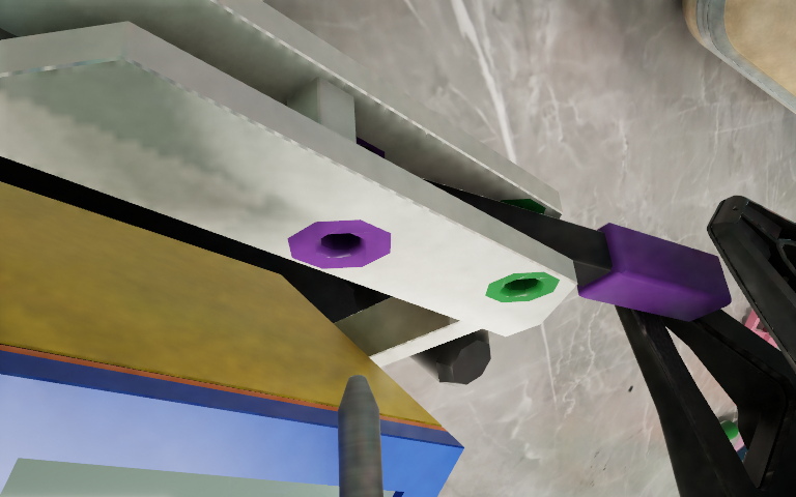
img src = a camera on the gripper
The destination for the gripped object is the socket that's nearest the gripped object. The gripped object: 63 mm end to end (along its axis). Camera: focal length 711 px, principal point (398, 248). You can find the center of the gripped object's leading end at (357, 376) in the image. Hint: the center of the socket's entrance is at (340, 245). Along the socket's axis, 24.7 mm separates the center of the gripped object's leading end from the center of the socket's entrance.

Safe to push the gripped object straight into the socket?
Not yet. Tilt the gripped object's back end 4° toward the camera, pivoting on its leading end. Shift the gripped object 1.7 mm left and 5.9 mm away from the camera. Then slide it straight in.
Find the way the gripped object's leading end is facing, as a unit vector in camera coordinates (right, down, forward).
[-0.06, -0.91, 0.40]
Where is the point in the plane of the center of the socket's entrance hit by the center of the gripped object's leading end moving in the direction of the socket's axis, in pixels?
(350, 228)
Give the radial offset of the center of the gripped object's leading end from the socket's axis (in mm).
6.2 mm
